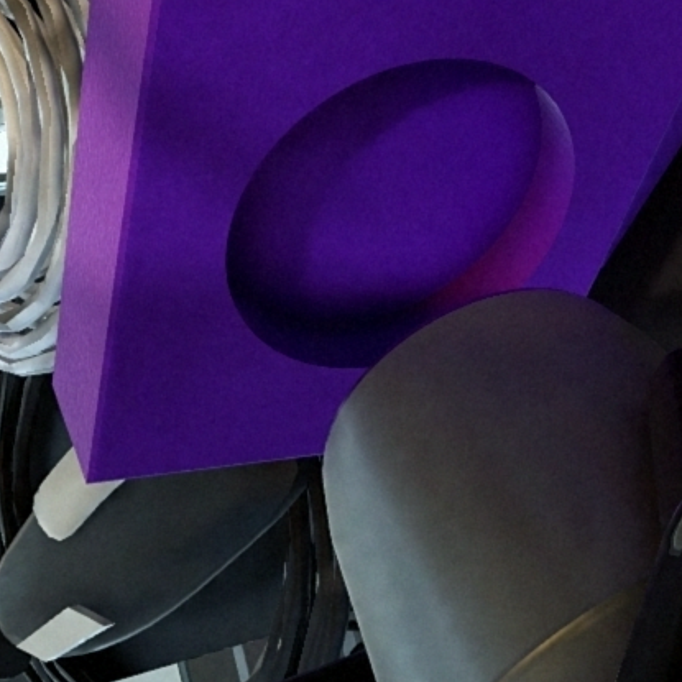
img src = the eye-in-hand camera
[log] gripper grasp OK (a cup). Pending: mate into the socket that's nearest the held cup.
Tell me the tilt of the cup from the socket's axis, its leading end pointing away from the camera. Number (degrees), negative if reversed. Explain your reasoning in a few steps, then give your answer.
Leading end at (479, 420)
30 mm back along its center line: (561, 550)
If it were straight, that would be at (563, 557)
The difference has a component of 6.0 px nearer to the camera
At about 2.92 px/mm, that's 6.0 / 2.92 = 2.1 mm
Its rear end leans asin(2.1 / 30) = 4° that way, so its leading end points further from the camera
=> +4
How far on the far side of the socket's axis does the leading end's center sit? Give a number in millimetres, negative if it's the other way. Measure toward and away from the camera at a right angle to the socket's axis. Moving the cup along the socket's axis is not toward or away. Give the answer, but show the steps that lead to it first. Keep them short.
Leading end at (479, 420), socket at (408, 229)
Gap along the axis ≈ 33.2 mm
Pushed straight in, it lands at (401, 292)
Its miss has a component of 49.2 px further from the camera
Scale that way ≈ 3.85 px/mm
Offset = 49.2 / 3.85 = 12.8 mm
=> +12.8
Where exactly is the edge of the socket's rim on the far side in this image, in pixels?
(469, 330)
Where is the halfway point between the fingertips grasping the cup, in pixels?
(567, 557)
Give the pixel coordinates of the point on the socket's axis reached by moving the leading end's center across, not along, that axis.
(492, 358)
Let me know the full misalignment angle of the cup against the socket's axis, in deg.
4
